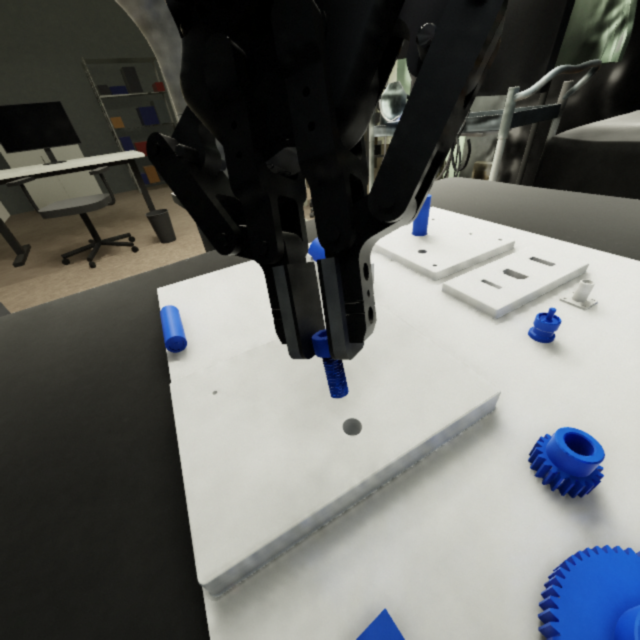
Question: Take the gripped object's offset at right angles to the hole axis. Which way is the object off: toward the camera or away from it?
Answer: Away from the camera, 1.6 mm.

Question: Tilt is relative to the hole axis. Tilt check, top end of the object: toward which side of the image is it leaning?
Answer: Left

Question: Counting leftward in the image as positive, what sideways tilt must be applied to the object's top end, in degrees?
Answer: -7°

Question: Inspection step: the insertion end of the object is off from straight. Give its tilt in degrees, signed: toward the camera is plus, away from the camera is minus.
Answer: 20°

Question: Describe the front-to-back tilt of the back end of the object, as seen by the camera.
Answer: Leaning away from the camera

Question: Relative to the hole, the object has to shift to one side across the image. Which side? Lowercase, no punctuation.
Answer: right

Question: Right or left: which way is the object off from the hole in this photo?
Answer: It's off to the left.

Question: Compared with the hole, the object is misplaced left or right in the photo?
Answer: Left
